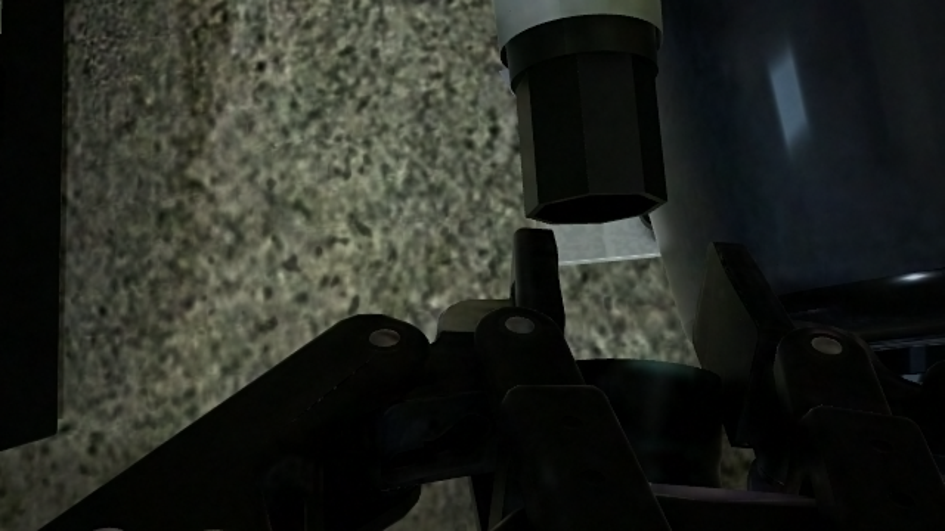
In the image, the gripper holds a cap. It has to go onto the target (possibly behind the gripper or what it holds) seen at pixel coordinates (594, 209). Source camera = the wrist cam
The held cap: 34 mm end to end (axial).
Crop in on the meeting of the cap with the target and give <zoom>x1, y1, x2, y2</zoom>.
<zoom>390, 70, 830, 510</zoom>
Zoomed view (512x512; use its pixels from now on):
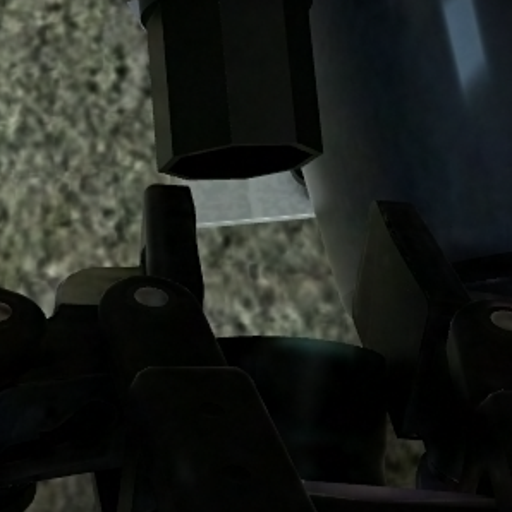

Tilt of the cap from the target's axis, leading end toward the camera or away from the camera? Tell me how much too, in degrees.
away, 9.2°

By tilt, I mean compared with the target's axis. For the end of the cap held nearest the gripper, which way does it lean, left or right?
left

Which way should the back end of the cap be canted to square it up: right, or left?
It should be canted right.

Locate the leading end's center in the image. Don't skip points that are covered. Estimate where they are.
(279, 357)

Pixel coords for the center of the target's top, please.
(238, 163)

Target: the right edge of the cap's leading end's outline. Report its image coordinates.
(386, 362)

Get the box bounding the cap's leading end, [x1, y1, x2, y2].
[176, 335, 385, 376]

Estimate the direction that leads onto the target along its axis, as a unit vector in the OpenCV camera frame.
[-0.06, -0.98, 0.17]

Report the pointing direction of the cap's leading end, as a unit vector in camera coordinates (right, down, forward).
[0.08, -0.95, 0.30]

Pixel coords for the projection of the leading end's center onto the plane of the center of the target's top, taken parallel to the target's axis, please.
(260, 158)

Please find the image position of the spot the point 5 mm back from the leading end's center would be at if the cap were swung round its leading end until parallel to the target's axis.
(282, 391)
